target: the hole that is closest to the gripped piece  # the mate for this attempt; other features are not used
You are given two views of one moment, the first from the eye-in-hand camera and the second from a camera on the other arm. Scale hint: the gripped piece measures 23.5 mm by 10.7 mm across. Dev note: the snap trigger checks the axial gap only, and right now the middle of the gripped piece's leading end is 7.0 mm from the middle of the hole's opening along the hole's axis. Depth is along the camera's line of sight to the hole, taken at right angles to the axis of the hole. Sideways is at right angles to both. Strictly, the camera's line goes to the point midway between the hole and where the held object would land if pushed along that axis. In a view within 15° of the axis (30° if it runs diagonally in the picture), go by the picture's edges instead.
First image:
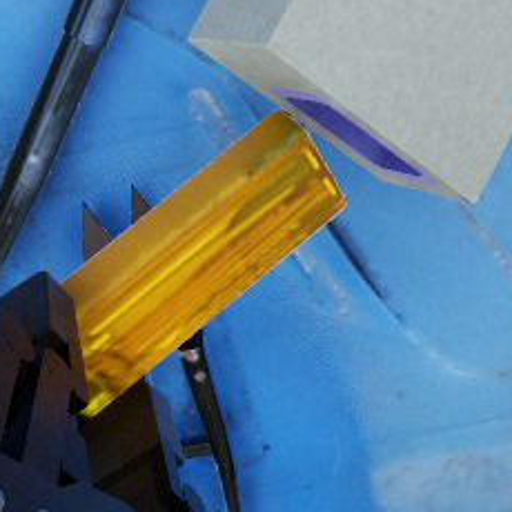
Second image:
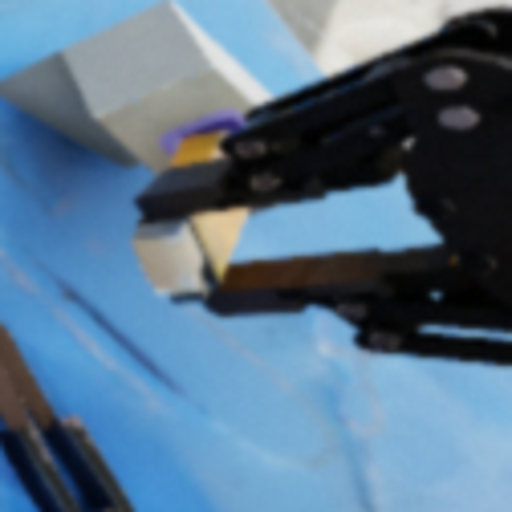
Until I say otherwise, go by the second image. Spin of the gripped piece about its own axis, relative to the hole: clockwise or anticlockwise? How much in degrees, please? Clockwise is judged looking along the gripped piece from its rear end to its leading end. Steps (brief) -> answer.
Across its leading end, its midline runs from (195, 167) to (243, 160)
Matched to the hole, that would run from (197, 171) to (241, 157)
So it's rolled about 13° clockwise
Final answer: 13° clockwise
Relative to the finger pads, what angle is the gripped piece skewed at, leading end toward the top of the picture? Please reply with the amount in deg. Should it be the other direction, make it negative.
-1
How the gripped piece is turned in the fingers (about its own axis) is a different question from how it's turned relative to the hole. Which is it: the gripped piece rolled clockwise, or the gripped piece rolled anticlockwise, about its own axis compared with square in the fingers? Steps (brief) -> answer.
Across its leading end, its midline runs from (195, 167) to (243, 160)
Square in the fingers, that would run from (196, 169) to (242, 158)
So it's rolled about 8° clockwise
Final answer: clockwise
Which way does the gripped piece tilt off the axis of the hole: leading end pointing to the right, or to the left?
right
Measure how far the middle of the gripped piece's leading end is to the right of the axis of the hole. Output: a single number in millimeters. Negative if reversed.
-2.8
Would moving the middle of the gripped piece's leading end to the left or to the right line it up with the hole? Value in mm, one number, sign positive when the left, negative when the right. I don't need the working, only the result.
-2.8
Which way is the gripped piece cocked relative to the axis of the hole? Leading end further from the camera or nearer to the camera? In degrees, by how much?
17° further
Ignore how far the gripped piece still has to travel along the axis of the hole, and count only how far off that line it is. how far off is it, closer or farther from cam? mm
closer, 4.1 mm
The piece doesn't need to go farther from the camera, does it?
Yes, it does.
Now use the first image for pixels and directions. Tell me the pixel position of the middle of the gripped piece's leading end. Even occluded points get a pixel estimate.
(316, 156)
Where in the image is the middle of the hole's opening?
(354, 137)
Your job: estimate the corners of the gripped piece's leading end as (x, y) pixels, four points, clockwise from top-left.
(278, 103), (307, 126), (352, 206), (323, 182)
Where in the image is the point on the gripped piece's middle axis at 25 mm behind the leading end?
(215, 238)
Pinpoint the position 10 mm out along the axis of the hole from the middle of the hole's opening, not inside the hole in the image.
(330, 182)
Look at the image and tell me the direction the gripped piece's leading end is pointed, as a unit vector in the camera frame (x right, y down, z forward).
[0.76, -0.63, 0.14]
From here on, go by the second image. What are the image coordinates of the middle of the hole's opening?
(230, 158)
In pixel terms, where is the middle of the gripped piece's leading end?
(219, 164)
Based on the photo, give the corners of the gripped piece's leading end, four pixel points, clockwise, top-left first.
(181, 136), (229, 128), (258, 193), (209, 199)
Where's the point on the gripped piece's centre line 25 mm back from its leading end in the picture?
(205, 195)
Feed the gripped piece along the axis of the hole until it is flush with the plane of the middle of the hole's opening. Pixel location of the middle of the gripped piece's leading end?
(212, 152)
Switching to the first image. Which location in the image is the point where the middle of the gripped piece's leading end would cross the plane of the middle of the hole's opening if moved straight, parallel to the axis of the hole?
(333, 124)
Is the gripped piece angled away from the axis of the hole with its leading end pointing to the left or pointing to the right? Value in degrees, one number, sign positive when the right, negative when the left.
22
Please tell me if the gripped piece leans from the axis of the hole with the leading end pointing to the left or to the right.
right
